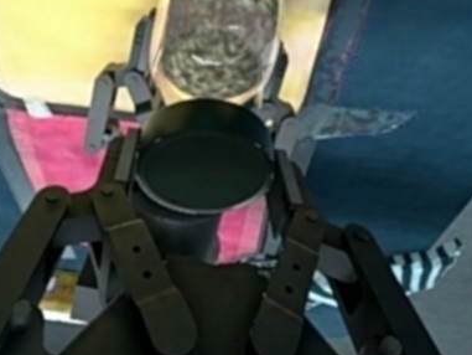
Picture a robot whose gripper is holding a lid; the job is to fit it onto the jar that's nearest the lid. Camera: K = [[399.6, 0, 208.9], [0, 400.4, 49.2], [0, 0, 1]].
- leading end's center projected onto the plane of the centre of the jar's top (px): (212, 93)

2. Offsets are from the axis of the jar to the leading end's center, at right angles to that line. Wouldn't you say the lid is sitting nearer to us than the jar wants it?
No

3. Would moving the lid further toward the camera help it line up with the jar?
Yes
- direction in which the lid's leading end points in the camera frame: [0.01, -0.60, 0.80]
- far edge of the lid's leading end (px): (199, 183)
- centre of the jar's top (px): (207, 80)

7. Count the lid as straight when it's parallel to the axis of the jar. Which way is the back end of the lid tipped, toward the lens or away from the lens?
Toward the lens

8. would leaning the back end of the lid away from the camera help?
yes
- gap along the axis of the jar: 35.1 mm
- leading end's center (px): (205, 144)
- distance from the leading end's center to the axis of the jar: 9.9 mm
